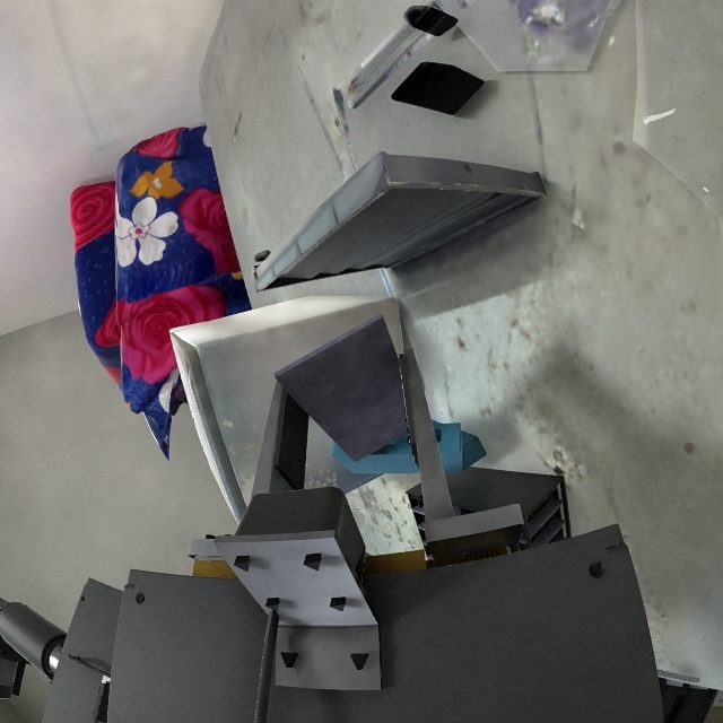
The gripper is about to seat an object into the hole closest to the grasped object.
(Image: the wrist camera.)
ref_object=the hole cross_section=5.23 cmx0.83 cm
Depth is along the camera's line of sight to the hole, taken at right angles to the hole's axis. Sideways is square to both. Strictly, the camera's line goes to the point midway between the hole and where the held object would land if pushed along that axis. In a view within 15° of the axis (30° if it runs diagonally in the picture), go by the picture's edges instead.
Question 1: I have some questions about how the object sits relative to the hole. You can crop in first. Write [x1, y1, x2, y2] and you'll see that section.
[270, 290, 480, 500]
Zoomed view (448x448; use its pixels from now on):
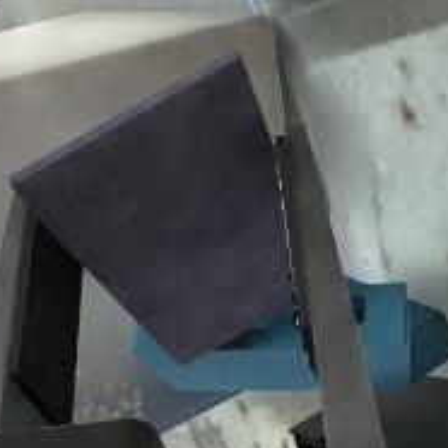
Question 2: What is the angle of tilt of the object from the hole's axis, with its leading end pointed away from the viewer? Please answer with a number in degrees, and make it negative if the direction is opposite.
-1
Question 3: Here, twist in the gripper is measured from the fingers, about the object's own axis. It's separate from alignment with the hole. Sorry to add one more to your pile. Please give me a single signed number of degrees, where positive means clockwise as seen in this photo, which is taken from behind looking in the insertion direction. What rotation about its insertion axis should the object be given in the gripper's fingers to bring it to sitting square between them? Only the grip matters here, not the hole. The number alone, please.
21
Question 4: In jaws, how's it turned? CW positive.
-21°
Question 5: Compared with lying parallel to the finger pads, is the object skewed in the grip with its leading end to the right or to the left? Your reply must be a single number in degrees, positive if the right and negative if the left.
0
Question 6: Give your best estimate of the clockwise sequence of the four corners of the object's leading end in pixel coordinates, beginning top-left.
[177, 360], [317, 282], [322, 289], [181, 368]
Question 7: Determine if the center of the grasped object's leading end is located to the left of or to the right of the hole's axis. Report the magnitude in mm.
8.1 mm left
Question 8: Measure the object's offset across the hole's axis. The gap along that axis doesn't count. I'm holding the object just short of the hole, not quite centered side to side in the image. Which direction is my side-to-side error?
Leftward.
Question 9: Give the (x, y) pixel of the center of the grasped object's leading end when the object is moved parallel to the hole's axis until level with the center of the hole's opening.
[250, 327]
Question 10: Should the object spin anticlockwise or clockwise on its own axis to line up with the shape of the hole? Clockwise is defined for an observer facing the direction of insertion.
Clockwise
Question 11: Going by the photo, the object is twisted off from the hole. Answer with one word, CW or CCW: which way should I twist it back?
CW
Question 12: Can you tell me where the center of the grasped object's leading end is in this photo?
[249, 325]
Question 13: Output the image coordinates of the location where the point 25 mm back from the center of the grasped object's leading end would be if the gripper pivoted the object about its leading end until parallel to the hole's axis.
[230, 295]
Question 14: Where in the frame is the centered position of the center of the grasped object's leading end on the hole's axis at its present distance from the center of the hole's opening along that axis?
[274, 311]
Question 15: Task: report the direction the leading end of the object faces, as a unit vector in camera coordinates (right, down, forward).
[0.26, 0.52, 0.81]
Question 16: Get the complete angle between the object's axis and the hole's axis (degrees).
1
